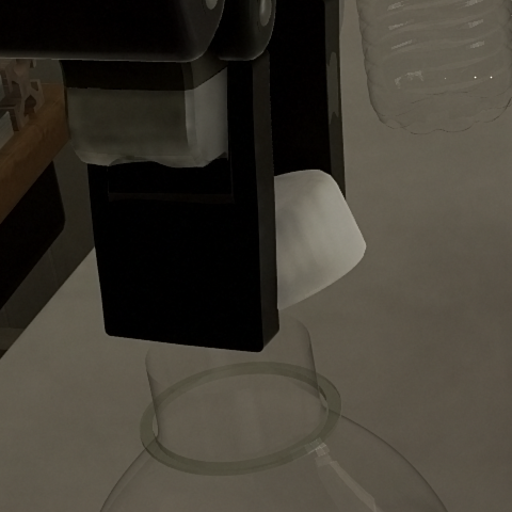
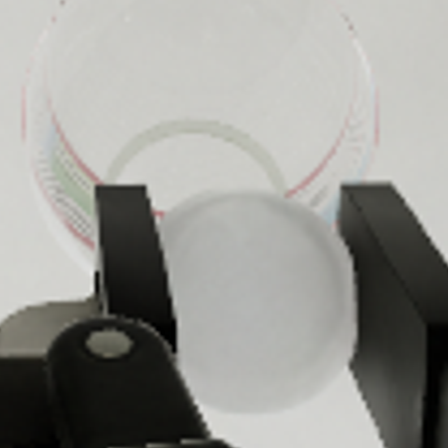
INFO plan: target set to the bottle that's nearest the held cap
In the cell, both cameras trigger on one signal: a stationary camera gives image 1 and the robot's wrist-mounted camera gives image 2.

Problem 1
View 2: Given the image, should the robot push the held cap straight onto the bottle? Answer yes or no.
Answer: No. Swing the held cap's rear end 8.2 deg left and 17.8 deg away from the camera, pivoting on its leading end. Move the held cap 5.9 mm left and 5.0 mm towards the camera. Then guide it straight on.
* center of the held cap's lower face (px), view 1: [268, 288]
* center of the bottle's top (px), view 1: [226, 349]
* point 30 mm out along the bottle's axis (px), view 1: [188, 148]
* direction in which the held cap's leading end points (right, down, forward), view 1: [0.42, 0.90, 0.14]
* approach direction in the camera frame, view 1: [0.22, 0.88, 0.42]
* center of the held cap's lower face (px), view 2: [238, 293]
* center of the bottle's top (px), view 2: [193, 239]
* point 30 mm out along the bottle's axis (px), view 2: [190, 340]
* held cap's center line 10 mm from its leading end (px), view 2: [251, 303]
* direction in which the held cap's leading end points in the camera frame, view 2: [-0.01, 0.13, 0.99]
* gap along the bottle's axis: 6.0 mm
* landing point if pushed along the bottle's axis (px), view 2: [237, 275]
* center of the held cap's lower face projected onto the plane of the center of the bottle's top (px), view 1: [274, 327]
